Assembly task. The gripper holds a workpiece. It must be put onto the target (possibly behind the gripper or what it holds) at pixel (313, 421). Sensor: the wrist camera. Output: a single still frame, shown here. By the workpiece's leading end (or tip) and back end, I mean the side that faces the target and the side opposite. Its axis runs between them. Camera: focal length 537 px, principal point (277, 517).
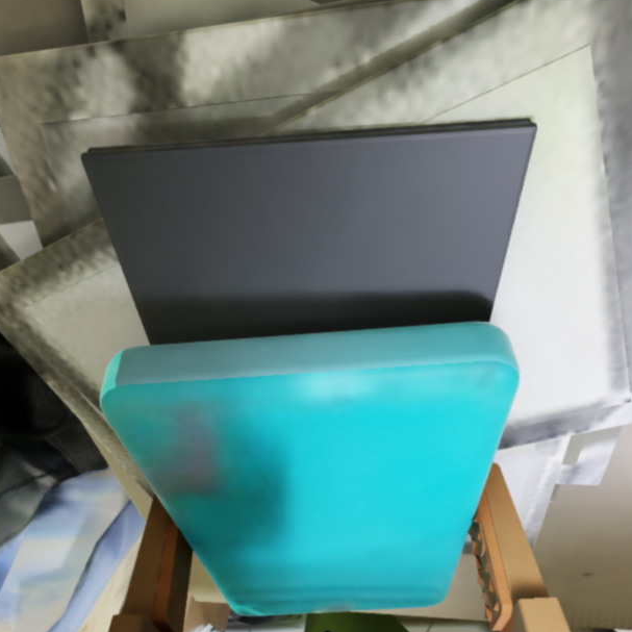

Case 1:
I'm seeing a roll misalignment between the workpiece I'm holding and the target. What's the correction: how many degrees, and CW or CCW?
2° CW
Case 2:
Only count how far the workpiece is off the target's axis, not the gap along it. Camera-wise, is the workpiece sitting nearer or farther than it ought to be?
farther
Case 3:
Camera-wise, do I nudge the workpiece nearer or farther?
nearer
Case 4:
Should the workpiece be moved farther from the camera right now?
No
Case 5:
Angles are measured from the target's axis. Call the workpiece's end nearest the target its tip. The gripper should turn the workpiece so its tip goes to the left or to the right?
So the tip goes to the right.
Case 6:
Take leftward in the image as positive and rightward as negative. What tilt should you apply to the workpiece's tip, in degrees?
-7°
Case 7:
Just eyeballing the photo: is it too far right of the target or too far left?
It's too far right.
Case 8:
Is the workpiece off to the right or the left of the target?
It's off to the right.
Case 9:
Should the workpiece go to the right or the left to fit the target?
It should go to the left.
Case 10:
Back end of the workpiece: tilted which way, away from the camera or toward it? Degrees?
Away from the camera, 3°
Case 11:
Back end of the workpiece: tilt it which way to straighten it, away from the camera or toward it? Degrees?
Toward the camera, 3°
